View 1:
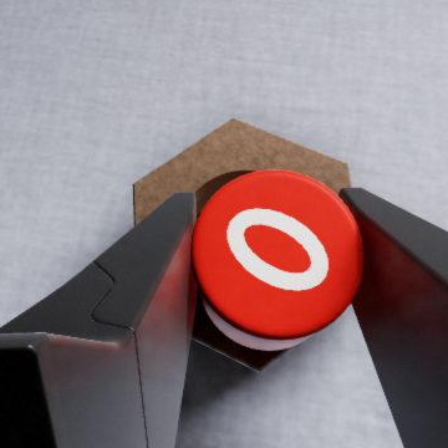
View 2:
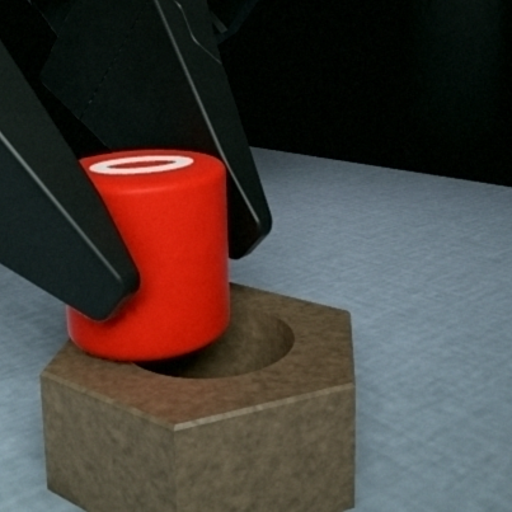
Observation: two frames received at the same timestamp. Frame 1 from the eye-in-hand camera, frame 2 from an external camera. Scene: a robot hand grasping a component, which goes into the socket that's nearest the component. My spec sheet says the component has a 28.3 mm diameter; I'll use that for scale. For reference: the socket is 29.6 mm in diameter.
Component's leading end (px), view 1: [266, 280]
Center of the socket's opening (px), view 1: [245, 233]
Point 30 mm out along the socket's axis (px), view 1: [244, 192]
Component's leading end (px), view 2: [150, 325]
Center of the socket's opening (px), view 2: [208, 337]
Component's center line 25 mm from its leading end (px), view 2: [143, 189]
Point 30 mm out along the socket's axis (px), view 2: [204, 167]
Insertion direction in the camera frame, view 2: [0.02, 0.99, 0.16]
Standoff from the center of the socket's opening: 1 mm
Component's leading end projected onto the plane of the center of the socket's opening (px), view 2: [150, 330]
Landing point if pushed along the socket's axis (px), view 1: [266, 281]
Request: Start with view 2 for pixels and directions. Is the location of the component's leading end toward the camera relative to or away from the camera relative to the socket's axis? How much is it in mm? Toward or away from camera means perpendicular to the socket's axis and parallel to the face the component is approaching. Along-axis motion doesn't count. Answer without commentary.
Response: Away, 5 mm
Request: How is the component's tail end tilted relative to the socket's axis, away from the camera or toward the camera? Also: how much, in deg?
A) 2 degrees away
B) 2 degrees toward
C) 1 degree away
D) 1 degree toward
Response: B
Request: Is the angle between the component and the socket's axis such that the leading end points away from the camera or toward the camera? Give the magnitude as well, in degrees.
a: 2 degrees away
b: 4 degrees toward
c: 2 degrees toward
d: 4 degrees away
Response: a
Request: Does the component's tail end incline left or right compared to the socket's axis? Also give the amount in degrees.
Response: Left, 1 degree
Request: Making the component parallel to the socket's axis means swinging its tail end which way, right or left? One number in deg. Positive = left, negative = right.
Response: -1
